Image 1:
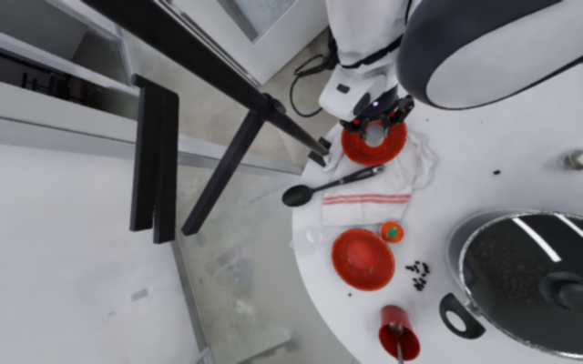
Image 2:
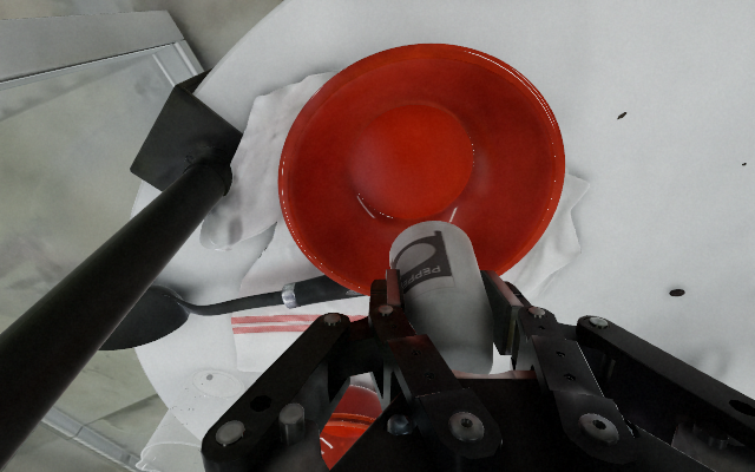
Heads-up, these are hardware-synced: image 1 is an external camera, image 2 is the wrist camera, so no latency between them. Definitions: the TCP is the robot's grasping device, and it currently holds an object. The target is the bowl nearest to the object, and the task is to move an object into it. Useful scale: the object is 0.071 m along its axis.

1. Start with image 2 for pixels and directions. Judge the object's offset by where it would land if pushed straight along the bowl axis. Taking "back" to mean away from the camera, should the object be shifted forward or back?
forward

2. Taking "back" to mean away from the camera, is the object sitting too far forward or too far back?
too far back

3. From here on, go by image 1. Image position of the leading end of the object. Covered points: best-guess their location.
(374, 138)

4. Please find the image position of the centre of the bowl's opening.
(371, 136)

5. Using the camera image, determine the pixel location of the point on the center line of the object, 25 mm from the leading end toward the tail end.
(374, 135)

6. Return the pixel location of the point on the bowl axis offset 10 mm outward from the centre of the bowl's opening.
(371, 135)

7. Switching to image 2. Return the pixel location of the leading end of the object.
(430, 255)

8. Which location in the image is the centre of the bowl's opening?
(419, 202)

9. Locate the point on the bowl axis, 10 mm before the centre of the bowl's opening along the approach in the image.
(420, 211)

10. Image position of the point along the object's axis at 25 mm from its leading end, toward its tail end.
(437, 287)

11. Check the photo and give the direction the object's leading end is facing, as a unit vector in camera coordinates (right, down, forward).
[0.00, -0.55, 0.84]

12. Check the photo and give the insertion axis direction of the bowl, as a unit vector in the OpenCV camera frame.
[0.00, -0.56, 0.83]

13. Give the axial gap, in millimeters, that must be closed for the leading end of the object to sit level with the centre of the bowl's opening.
30.2 mm

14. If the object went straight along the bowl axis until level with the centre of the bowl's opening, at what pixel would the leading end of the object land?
(424, 225)

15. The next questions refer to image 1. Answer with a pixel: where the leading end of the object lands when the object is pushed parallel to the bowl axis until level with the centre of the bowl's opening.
(374, 141)
